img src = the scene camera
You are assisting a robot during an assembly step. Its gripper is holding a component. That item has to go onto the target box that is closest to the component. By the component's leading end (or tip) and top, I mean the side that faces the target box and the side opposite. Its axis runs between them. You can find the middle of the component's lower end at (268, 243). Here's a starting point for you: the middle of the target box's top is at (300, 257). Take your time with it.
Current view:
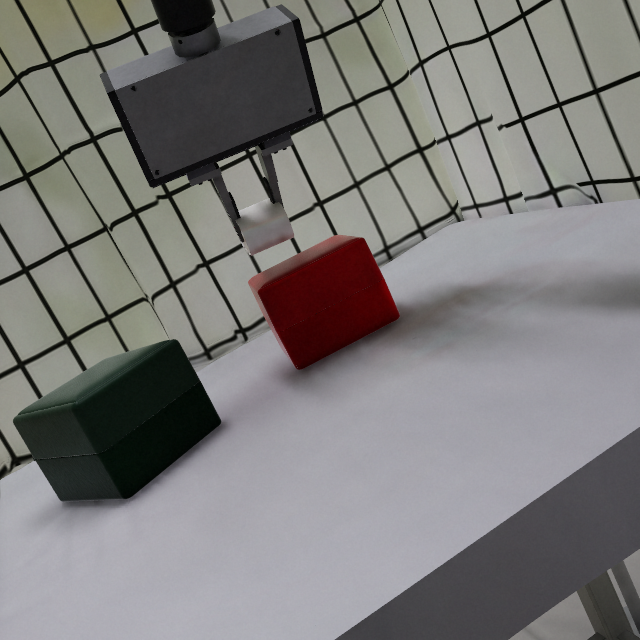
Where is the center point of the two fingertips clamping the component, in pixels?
(262, 228)
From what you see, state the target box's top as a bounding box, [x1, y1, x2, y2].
[253, 235, 352, 282]
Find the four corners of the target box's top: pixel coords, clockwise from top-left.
(253, 274), (332, 235), (352, 237), (263, 282)
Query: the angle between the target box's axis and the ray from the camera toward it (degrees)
83
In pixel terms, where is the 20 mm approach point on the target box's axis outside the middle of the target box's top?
(290, 237)
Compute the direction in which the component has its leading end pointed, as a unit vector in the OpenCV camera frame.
[0.34, 0.87, 0.35]
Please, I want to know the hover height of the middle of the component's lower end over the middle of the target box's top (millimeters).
22.5
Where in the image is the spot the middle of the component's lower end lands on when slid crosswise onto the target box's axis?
(289, 234)
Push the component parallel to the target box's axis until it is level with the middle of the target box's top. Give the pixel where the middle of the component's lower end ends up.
(279, 265)
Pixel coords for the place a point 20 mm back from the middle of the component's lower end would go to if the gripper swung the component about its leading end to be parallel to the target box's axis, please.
(258, 223)
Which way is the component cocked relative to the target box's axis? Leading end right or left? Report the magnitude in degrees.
5° left
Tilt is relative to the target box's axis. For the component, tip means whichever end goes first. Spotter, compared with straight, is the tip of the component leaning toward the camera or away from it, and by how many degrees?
Away from the camera, 9°
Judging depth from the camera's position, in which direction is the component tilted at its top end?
Toward the camera's position
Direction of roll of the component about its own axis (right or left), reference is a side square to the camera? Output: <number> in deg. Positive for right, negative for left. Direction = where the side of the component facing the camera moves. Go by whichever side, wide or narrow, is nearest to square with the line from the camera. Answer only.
6
